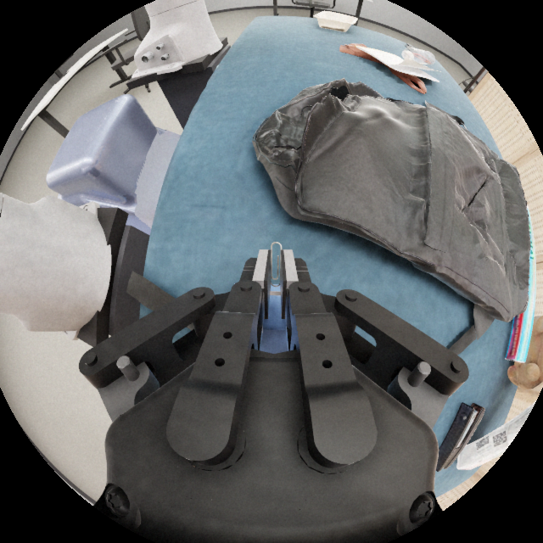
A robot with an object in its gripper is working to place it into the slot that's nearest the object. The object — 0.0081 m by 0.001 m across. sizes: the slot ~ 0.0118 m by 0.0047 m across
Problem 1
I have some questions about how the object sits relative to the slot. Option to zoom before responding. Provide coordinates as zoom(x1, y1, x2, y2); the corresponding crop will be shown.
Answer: zoom(210, 230, 310, 330)
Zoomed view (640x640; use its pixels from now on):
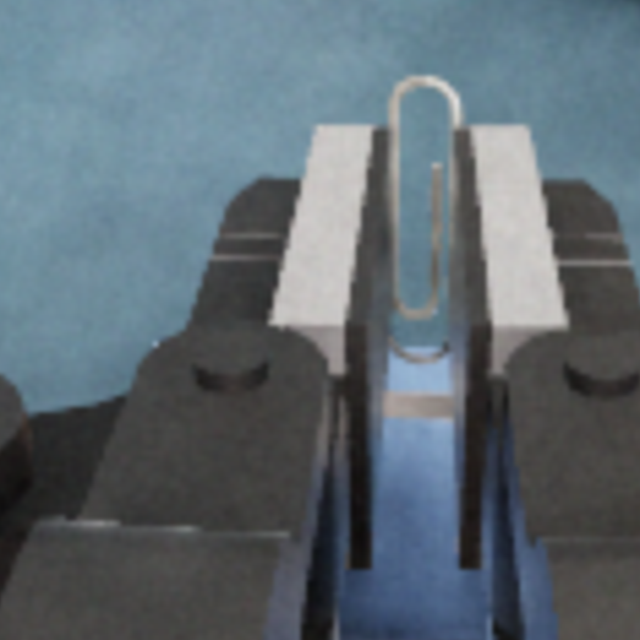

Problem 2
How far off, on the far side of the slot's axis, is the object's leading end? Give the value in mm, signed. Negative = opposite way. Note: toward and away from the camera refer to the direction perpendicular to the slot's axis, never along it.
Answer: -8

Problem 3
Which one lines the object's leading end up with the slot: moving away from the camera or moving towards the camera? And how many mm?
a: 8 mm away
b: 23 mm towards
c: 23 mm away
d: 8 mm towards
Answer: a

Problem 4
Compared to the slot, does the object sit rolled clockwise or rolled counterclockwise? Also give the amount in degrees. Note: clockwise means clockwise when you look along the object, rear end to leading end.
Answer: Can't tell exactly from this view: somewhere between 25° clockwise and 7° counterclockwise. A closer look or another angle would help.

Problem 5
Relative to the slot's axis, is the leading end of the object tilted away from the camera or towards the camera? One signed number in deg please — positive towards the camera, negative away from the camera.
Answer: 1

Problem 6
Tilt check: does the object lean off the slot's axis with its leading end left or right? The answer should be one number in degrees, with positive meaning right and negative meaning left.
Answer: 0

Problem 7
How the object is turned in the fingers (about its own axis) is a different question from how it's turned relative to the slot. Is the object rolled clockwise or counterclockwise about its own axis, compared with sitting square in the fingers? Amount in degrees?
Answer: Unclear from this view: probably between 30° clockwise and 2° counterclockwise. A closer look or another angle would help.

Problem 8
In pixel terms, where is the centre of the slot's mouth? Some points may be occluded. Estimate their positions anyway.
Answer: (409,405)

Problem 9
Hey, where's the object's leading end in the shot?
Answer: (416,363)

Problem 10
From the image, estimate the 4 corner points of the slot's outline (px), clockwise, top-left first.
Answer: (356,391), (463,395), (463,418), (353,414)

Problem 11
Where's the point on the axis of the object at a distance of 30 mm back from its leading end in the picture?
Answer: (421,75)

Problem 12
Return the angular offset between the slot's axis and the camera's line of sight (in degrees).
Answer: 58°

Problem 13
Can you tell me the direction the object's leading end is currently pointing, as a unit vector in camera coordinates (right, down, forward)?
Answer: [-0.01, 0.90, 0.43]

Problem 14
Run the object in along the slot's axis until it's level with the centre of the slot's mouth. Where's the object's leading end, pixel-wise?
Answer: (414,445)

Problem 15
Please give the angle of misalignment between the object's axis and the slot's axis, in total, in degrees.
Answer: 1°
